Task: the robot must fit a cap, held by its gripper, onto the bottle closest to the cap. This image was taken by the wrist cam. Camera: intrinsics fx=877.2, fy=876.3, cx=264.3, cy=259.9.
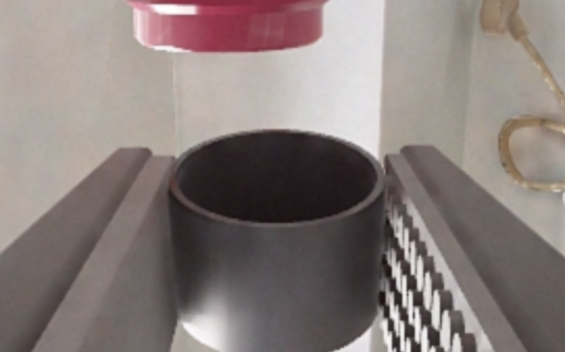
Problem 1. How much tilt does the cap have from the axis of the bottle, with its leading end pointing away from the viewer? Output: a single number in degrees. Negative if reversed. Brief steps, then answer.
Leading end at [276, 173]
10 mm back along its center line: [276, 246]
If it were straight, that would be at [276, 253]
The difference has a component of 5.5 px away from the viewer
At about 2.9 px/mm, that's 5.5 / 2.9 = 1.9 mm
Its rear end leans asin(1.9 / 10) = 11° that way, so its leading end points toward the viewer
=> -11
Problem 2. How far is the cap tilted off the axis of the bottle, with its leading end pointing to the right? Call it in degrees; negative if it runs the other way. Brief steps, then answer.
Leading end at [276, 173]
10 mm back along its center line: [276, 246]
If it were straight, that would be at [276, 253]
The difference has a component of 0.0 px to the left
At about 8.21 px/mm, that's 0.0 / 8.21 = 0.0 mm
Its rear end leans asin(0.0 / 10) = 0° that way
=> 0
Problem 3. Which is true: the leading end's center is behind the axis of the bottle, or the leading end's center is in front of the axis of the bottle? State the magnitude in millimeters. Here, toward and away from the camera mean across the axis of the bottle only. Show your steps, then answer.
Leading end at [276, 173], bottle at [229, 40]
Gap along the axis ≈ 14.4 mm
Pushed straight on, it lands at [276, 47]
Its miss has a component of 8.1 px toward the viewer
Scale that way ≈ 1.17 px/mm
Offset = 8.1 / 1.17 = 6.9 mm
=> In front, 6.9 mm
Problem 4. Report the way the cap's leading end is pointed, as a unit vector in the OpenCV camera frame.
[0.00, -0.85, -0.53]
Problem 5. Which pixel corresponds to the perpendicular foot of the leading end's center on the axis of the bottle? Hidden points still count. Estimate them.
[232, 158]
